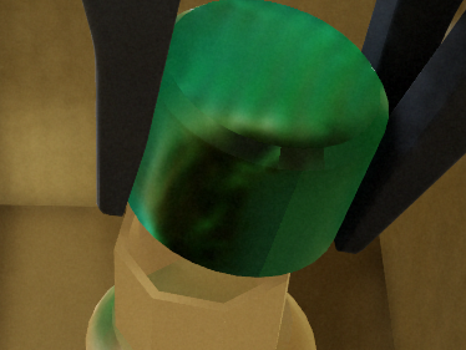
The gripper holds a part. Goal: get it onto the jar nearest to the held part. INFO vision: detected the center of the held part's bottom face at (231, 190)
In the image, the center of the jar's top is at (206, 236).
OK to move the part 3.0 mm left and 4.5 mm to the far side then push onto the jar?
Not yet. That move goes the wrong way. Tilt the part's top 11° left, pivoting on its leading end. Shift the part 3.0 mm left and 4.5 mm to the near side. Then guide it straight on.
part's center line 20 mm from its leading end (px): (271, 87)
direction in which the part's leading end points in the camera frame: [-0.18, 0.61, 0.77]
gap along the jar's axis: 5.3 mm
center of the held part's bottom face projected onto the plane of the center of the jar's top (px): (229, 215)
